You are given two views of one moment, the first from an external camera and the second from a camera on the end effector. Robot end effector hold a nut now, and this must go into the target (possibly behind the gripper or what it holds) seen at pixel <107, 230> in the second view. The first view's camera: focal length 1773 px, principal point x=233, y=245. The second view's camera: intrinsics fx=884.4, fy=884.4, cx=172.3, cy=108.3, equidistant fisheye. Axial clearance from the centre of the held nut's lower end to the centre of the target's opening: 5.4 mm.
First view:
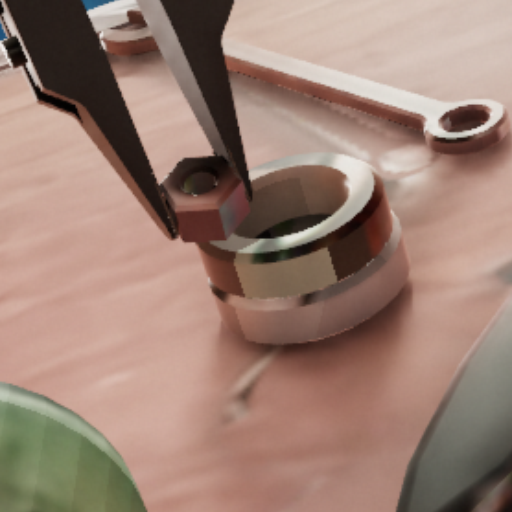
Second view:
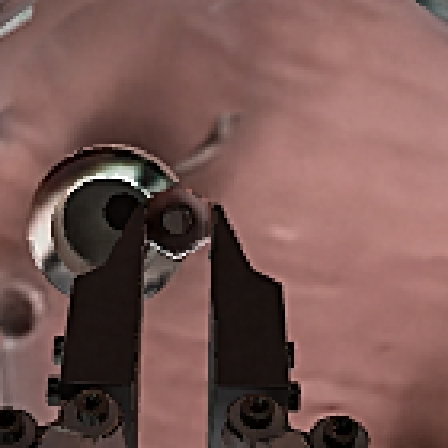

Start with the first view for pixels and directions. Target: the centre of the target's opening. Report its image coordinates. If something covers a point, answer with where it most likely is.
x=285, y=201
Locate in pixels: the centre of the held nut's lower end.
x=208, y=217
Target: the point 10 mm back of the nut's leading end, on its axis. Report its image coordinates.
x=199, y=180
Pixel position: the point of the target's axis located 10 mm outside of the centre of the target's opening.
x=272, y=157
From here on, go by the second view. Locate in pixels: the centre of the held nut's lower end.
x=176, y=224
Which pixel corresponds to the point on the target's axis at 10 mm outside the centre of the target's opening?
x=102, y=238
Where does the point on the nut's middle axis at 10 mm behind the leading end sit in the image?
x=177, y=219
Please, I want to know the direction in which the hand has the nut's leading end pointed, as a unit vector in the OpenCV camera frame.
[0.00, 0.24, 0.97]
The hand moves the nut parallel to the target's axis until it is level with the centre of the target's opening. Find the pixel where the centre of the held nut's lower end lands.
x=177, y=220
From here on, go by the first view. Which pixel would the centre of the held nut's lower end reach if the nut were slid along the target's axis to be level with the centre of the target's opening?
x=216, y=241
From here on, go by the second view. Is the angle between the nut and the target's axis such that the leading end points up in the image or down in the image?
down
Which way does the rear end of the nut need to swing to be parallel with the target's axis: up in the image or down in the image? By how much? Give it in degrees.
down, 16°
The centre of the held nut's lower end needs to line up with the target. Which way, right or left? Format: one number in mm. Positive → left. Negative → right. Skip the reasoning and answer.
16.0
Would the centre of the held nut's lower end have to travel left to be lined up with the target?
yes
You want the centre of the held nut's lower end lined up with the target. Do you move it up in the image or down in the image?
down
